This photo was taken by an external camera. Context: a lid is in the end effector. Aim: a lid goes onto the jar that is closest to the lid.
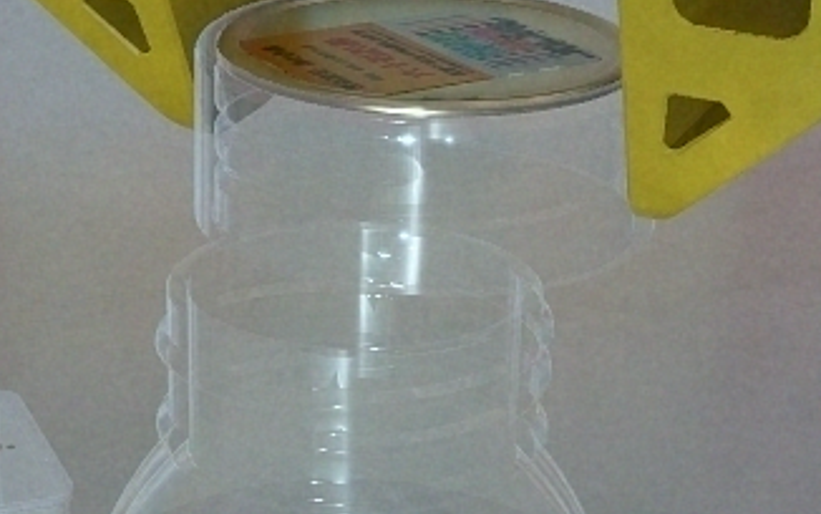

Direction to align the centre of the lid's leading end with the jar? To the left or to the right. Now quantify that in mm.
5.8 mm left
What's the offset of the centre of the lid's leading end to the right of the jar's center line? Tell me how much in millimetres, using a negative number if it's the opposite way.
5.8
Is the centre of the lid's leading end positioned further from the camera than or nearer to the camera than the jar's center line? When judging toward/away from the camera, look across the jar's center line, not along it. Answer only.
nearer
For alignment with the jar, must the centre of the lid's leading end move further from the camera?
yes
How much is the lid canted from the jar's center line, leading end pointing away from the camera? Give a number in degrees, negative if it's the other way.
0
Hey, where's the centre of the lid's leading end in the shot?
[424, 213]
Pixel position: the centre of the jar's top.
[355, 281]
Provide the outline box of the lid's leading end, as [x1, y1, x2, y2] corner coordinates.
[195, 142, 653, 299]
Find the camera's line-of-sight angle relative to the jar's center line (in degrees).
69
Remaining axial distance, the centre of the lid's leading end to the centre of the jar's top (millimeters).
8.4 mm
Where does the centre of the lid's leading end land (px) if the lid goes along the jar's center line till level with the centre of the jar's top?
[421, 306]
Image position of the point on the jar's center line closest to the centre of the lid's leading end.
[357, 191]
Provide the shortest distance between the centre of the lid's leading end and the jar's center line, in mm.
7.9
